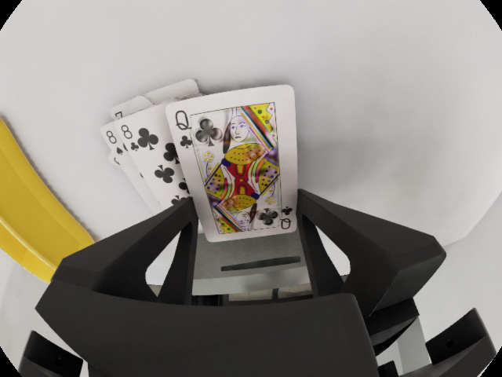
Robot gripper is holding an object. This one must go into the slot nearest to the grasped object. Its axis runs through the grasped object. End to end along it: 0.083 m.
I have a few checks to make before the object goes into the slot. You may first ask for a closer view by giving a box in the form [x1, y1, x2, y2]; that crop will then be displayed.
[130, 0, 440, 310]
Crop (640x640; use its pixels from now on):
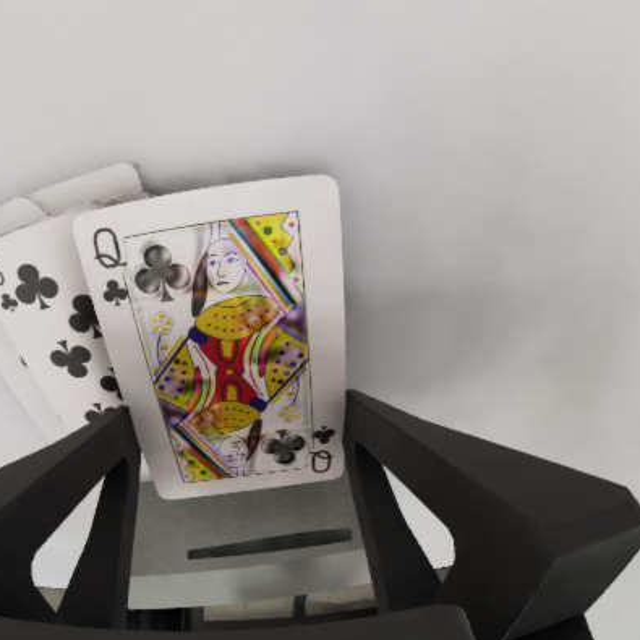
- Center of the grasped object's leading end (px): [251, 490]
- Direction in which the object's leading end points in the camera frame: [0.13, 0.82, 0.56]
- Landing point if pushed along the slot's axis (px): [266, 539]
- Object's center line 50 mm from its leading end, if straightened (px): [213, 361]
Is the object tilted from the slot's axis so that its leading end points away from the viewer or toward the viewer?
Toward
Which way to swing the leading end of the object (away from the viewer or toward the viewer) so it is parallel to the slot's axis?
Away
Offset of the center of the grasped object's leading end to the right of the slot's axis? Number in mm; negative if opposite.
-0.2
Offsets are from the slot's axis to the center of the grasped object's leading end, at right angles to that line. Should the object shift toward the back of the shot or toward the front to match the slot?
Toward the front
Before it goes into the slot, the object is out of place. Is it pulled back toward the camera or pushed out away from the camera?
Pushed out
